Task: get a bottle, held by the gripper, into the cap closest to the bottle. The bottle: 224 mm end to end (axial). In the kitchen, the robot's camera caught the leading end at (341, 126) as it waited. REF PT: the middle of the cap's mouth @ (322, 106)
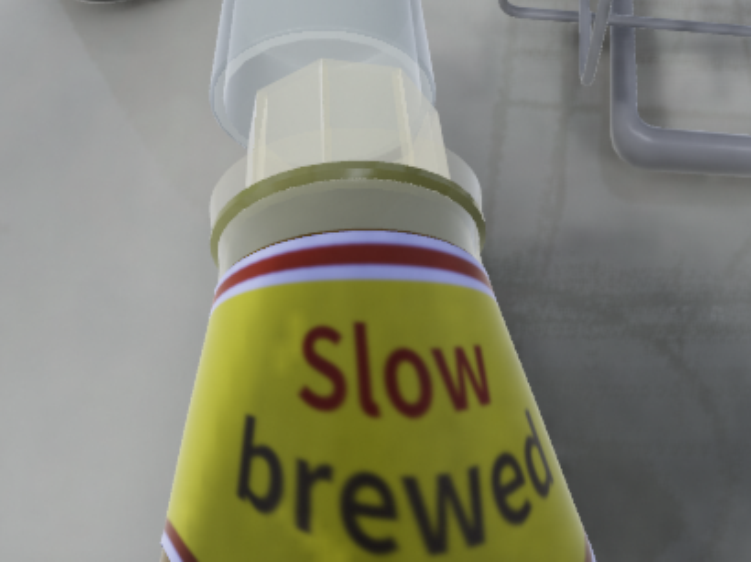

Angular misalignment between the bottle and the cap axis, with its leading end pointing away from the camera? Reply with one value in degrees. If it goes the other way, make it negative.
6

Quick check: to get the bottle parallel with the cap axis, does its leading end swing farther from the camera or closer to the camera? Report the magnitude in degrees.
6° closer

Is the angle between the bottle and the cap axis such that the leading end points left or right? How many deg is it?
1° left

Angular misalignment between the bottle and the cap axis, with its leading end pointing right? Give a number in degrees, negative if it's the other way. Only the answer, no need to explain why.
-1
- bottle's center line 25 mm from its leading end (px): (352, 287)
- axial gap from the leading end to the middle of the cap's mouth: 4 mm
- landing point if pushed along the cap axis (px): (340, 106)
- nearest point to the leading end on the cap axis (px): (322, 127)
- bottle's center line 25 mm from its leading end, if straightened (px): (348, 296)
